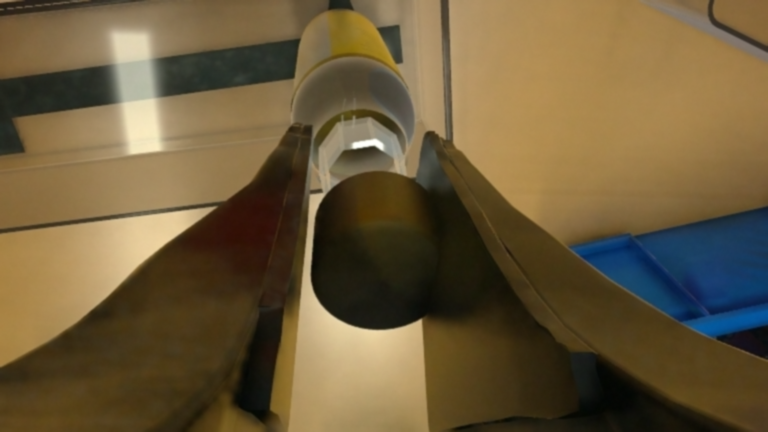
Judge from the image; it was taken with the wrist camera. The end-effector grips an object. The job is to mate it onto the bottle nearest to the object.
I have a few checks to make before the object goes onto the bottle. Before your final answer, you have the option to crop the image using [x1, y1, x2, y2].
[250, 70, 480, 300]
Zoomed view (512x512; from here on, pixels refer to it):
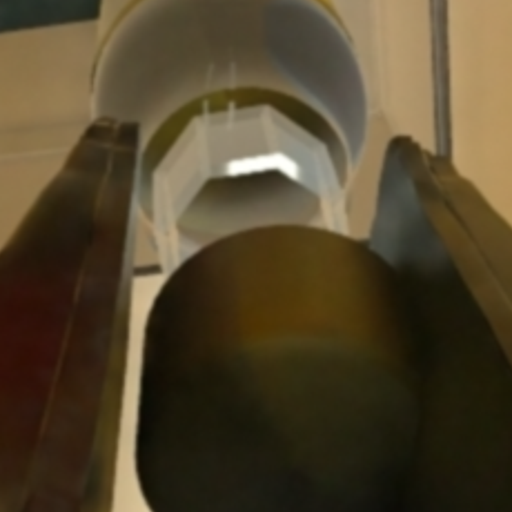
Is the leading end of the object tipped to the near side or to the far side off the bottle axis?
Near side
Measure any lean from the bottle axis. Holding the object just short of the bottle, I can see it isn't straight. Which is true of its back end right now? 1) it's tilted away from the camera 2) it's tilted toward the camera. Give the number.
1
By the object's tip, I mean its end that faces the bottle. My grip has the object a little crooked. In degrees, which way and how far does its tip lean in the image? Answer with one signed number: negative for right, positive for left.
-3°
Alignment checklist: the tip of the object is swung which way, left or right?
right
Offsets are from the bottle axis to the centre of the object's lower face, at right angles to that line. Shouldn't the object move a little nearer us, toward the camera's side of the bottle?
Yes
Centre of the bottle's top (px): x=255, y=248
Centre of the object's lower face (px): x=283, y=345
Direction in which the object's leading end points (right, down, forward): [-0.06, -0.53, 0.84]
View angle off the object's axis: 33°
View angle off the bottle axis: 25°
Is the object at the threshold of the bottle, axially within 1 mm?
No
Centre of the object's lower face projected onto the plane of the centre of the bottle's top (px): x=272, y=290
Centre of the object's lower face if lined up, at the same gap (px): x=264, y=301
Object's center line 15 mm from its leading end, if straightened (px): x=299, y=429
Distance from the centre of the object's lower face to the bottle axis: 5 mm
